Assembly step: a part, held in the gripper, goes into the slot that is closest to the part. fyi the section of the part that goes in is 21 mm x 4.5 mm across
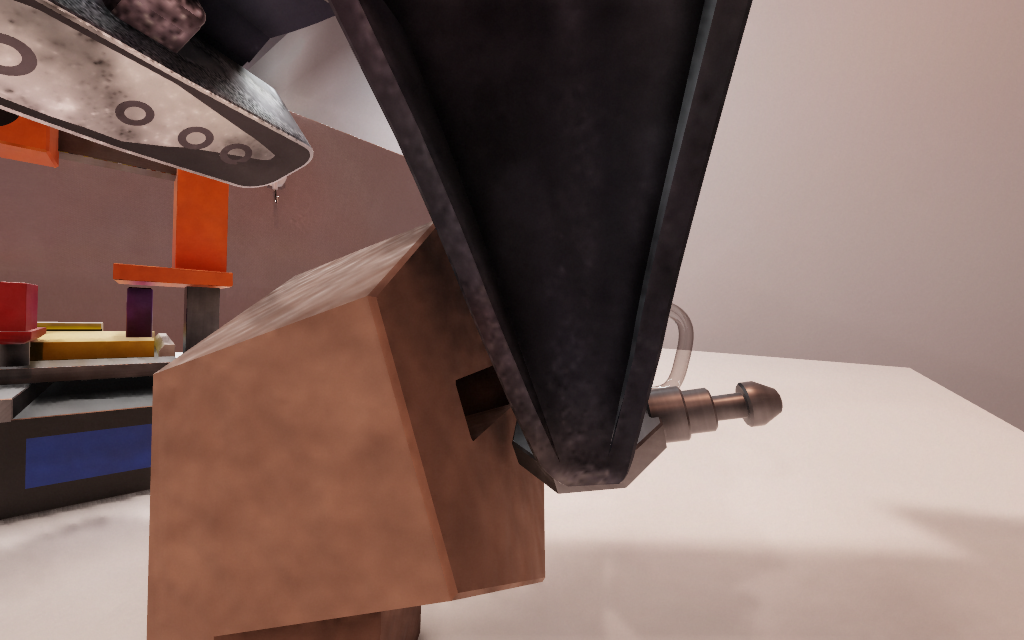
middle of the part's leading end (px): (519, 433)
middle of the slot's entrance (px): (491, 393)
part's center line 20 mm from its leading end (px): (651, 416)
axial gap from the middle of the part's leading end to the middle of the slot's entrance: 0.2 cm
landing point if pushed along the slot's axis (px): (506, 436)
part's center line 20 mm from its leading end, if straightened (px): (647, 402)
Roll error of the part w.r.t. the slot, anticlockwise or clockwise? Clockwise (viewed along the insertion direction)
anticlockwise
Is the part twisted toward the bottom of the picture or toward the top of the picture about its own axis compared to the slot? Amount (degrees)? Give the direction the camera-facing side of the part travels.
25 deg down
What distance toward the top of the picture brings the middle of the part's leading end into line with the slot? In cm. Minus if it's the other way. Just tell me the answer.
0.7
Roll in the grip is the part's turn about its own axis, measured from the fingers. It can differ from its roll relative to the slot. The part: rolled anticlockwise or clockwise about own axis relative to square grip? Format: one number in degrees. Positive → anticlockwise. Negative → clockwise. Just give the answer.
24
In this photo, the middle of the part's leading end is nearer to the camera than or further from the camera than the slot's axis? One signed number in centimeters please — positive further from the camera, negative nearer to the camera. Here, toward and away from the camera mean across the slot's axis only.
0.2
